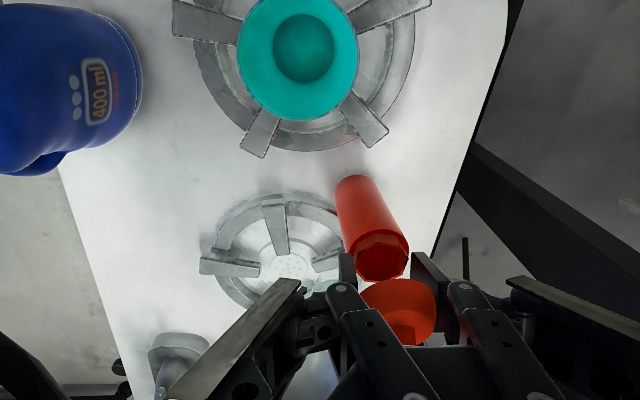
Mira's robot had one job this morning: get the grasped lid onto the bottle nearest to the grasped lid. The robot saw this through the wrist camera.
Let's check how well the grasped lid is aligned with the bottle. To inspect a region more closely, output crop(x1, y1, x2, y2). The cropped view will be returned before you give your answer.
crop(310, 190, 500, 380)
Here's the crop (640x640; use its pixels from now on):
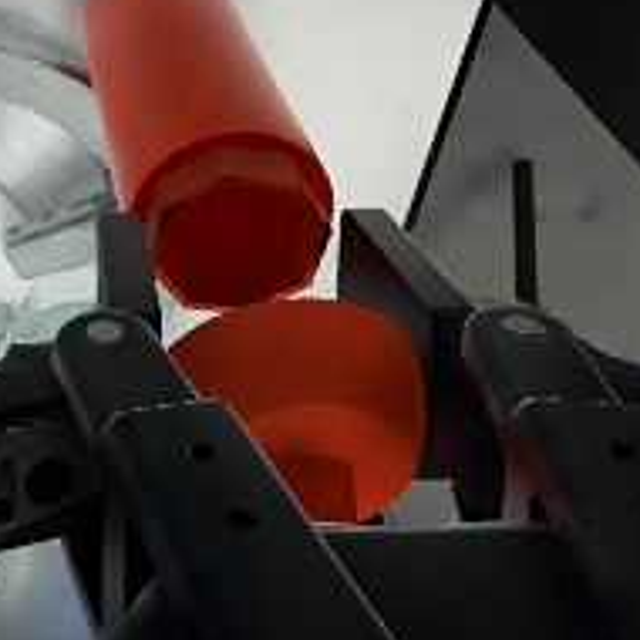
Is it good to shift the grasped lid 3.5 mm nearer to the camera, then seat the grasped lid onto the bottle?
Not yet. That move goes the wrong way. Swing the grasped lid's back end 6° nearer to the camera, pivoting on its leading end. Move the grasped lid 3.5 mm further from the camera. Then guide it straight on.
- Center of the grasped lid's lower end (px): (279, 386)
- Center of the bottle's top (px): (238, 248)
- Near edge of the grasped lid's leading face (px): (254, 300)
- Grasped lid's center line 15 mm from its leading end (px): (305, 494)
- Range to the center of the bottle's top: 17.1 cm
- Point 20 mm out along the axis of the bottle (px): (264, 343)
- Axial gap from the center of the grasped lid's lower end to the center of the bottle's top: 31.1 mm
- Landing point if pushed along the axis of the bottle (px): (235, 231)
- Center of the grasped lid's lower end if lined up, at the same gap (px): (282, 405)
